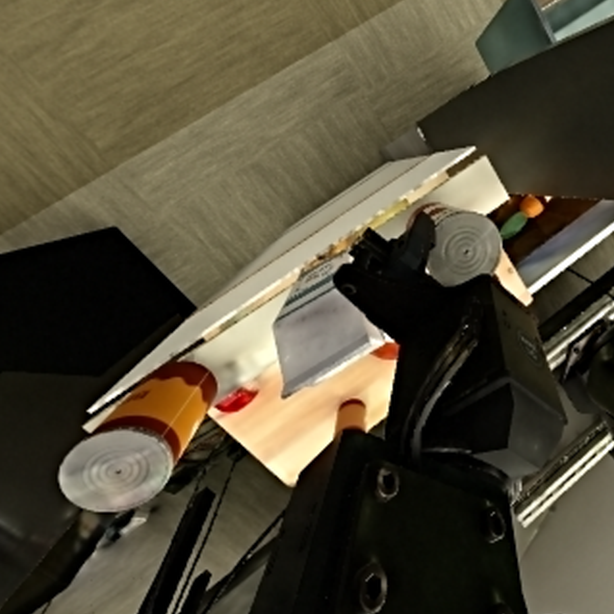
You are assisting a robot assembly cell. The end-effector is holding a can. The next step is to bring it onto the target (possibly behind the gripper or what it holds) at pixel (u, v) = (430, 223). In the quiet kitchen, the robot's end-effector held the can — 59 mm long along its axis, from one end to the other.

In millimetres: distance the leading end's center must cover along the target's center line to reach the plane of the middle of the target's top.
Can't tell exactly at this size: roughly 1 to 24 mm. A closer look would settle it.
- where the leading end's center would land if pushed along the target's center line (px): (430, 228)
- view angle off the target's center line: 17°
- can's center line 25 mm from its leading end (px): (445, 238)
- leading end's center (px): (434, 231)
